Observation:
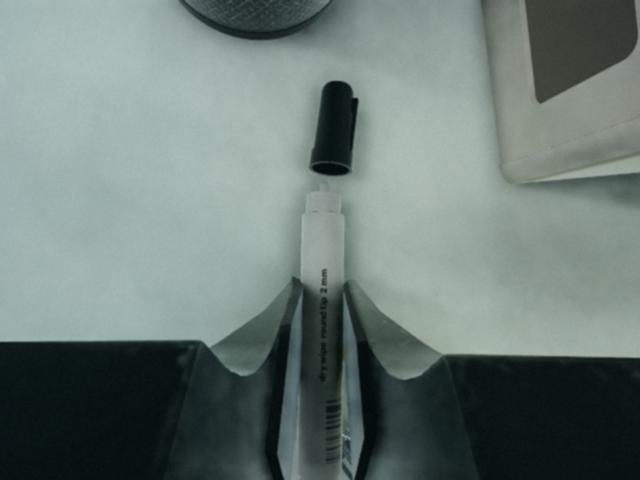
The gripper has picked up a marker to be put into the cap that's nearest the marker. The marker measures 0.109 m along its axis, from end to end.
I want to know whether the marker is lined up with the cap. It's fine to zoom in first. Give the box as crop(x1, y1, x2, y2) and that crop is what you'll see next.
crop(240, 130, 410, 300)
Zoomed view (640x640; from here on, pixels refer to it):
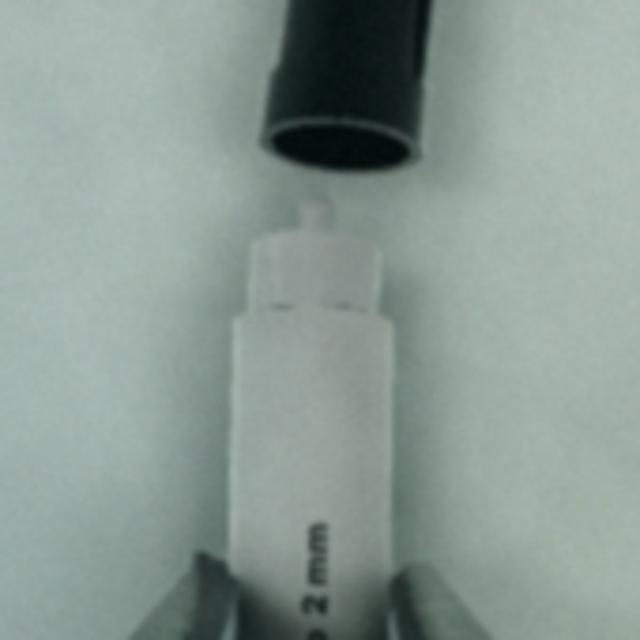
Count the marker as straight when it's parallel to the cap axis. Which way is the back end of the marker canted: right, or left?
It's canted right.
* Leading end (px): (318, 196)
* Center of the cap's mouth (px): (340, 147)
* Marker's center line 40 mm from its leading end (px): (312, 599)
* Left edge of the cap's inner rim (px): (271, 141)
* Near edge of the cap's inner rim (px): (343, 123)
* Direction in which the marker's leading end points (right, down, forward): [0.02, -0.99, 0.16]
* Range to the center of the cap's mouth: 15.1 cm
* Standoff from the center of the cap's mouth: 5.2 mm
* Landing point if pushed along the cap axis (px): (323, 146)
